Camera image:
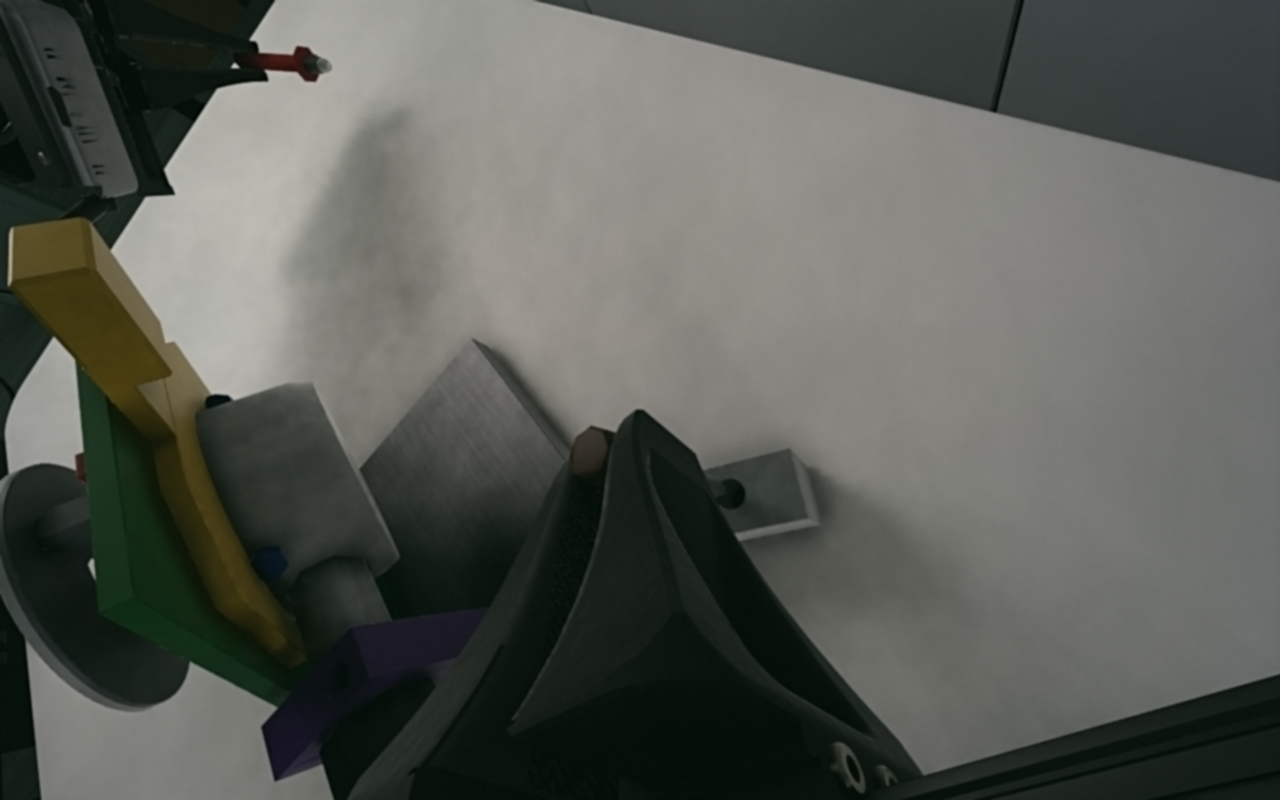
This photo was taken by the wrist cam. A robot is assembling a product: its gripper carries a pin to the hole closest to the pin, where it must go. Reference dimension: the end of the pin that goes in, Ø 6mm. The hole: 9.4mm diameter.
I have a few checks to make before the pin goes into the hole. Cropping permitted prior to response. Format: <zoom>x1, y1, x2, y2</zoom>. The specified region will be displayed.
<zoom>670, 430, 770, 530</zoom>
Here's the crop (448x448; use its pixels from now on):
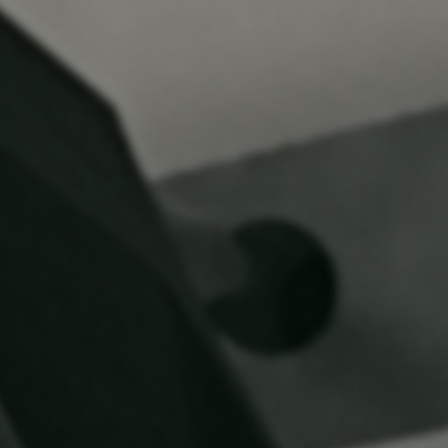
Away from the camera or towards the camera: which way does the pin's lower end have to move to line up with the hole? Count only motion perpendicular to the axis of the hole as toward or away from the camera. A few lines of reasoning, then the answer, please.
Leading end at (237, 271), hole at (269, 286)
Gap along the axis ≈ 2.7 mm
Pushed straight in, it lands at (248, 275)
Its miss has a component of 23.2 px away from the camera
Scale that way ≈ 14.31 px/mm
Offset = 23.2 / 14.31 = 1.6 mm
Answer: towards
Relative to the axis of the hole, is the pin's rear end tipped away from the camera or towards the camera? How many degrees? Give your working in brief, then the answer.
If it were straight, the pin would be seen about 17° from end-on
It's seen about 30° from end-on
Its rear end leans 30 - 17 = 13° away from the camera, so its leading end points towards the camera
Answer: away, 13°
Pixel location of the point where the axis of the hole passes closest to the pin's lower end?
(258, 282)
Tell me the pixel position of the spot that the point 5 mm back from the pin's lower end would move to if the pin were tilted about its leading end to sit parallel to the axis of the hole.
(215, 263)
